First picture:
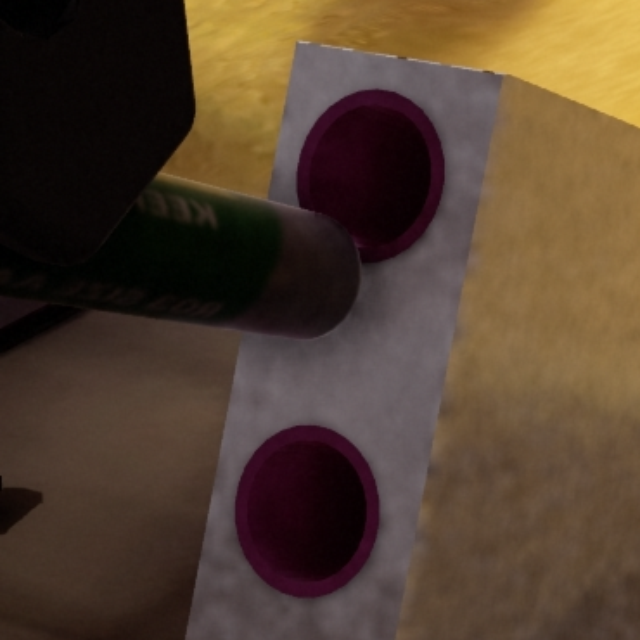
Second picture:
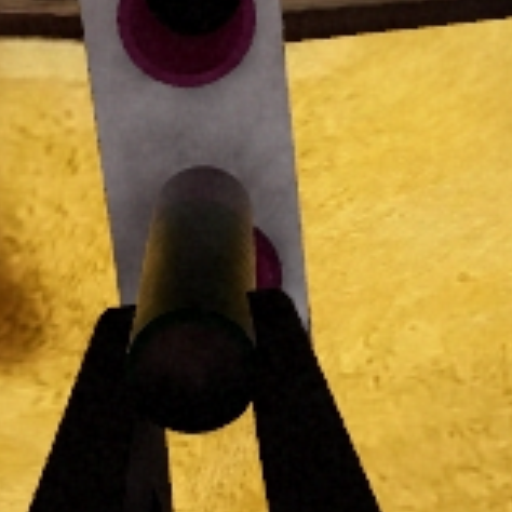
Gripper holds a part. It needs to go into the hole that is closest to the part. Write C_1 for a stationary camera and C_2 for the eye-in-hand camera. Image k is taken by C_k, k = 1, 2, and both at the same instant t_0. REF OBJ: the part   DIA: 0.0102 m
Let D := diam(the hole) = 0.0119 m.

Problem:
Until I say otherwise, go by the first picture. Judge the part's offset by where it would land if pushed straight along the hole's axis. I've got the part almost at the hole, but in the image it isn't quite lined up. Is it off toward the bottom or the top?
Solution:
bottom

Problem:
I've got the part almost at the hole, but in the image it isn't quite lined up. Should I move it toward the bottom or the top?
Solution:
top

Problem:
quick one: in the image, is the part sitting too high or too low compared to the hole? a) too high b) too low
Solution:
b
